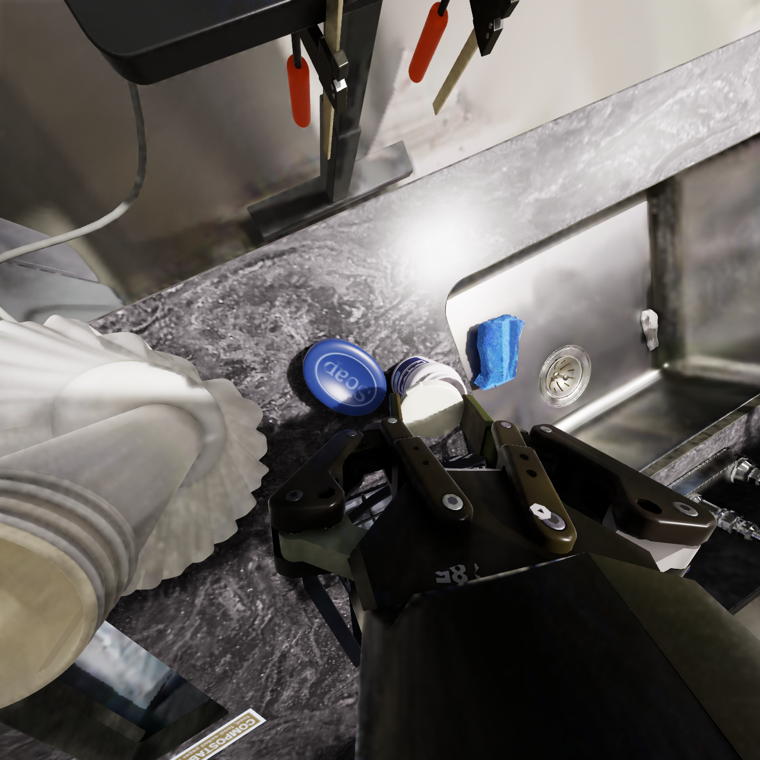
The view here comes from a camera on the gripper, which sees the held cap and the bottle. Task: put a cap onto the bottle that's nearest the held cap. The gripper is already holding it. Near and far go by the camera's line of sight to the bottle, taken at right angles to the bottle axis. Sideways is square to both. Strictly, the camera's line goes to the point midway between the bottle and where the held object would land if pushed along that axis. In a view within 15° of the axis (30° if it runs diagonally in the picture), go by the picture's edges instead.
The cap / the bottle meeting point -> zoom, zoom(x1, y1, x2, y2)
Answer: zoom(340, 360, 480, 500)
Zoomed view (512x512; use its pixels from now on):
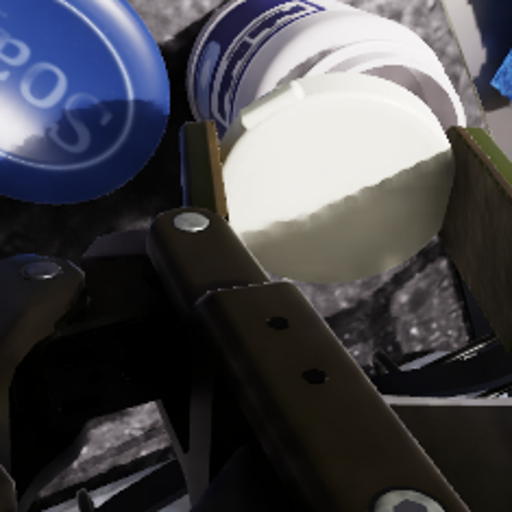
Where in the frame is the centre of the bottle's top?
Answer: (383, 146)
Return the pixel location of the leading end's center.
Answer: (329, 171)
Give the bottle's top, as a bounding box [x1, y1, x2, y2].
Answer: [298, 57, 465, 231]
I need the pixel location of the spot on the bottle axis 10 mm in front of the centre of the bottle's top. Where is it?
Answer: (408, 162)
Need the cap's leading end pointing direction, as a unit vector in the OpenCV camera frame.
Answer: [0.01, -0.51, 0.86]
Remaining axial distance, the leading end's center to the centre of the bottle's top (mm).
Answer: 11.3 mm
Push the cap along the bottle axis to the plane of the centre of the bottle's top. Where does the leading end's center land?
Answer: (304, 152)
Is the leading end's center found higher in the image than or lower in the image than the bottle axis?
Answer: Lower
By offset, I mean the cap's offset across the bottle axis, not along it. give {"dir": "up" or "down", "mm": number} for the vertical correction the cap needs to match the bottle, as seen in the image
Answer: {"dir": "up", "mm": 10.0}
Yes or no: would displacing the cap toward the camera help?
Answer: No
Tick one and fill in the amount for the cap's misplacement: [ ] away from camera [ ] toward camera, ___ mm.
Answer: Toward camera, 13.9 mm
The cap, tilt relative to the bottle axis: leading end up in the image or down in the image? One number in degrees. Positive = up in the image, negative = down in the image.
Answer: 22
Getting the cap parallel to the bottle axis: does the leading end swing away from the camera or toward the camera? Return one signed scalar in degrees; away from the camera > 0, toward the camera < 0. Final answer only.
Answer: -1
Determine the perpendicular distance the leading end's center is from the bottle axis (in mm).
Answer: 17.1 mm
